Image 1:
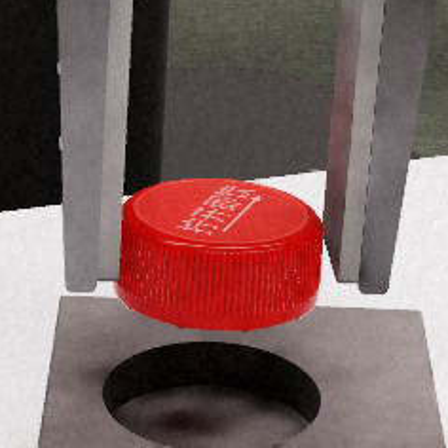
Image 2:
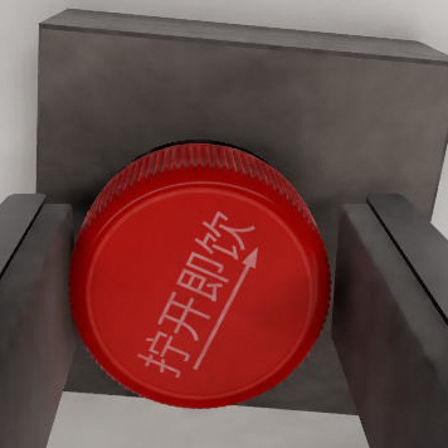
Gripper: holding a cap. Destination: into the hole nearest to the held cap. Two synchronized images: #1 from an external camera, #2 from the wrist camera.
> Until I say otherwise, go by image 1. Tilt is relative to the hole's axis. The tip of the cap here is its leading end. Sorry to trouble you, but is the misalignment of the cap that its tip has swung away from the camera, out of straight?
No
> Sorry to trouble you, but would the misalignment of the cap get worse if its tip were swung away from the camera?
No
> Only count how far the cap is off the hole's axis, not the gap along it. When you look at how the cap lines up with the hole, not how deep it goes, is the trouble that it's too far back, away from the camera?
Yes
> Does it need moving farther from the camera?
No.
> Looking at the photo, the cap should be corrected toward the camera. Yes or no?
Yes
